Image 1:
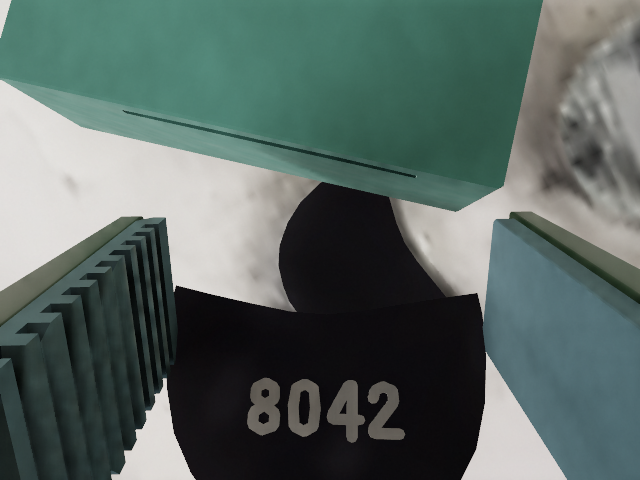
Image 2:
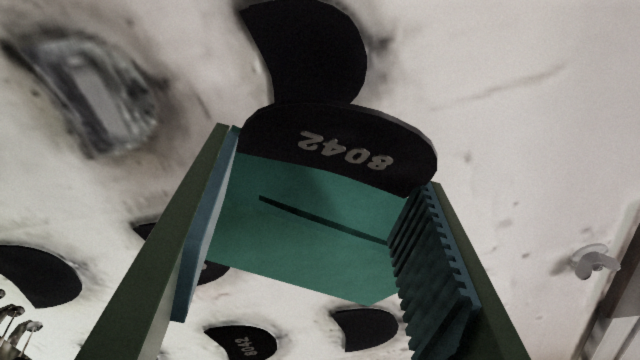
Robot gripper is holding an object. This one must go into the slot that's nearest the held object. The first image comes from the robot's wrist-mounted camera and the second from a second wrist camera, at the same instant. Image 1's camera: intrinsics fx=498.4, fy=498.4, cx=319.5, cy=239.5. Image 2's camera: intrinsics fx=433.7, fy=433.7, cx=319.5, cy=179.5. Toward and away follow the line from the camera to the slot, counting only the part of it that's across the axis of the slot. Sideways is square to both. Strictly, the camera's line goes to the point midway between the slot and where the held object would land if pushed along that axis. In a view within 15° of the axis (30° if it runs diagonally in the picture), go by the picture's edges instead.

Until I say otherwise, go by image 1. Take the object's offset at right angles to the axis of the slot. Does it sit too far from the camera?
No.
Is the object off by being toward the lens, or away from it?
Toward the lens, 1.6 mm.
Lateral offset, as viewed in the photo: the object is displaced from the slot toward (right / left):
Right
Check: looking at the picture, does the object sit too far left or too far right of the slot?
Too far right
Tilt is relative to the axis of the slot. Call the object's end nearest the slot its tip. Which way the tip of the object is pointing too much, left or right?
It points too much to the left.
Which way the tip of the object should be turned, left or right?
It should be turned to the right.
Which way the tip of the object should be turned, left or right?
It should be turned to the right.
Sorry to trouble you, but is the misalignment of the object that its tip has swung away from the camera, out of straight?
Yes
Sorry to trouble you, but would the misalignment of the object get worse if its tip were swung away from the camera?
Yes
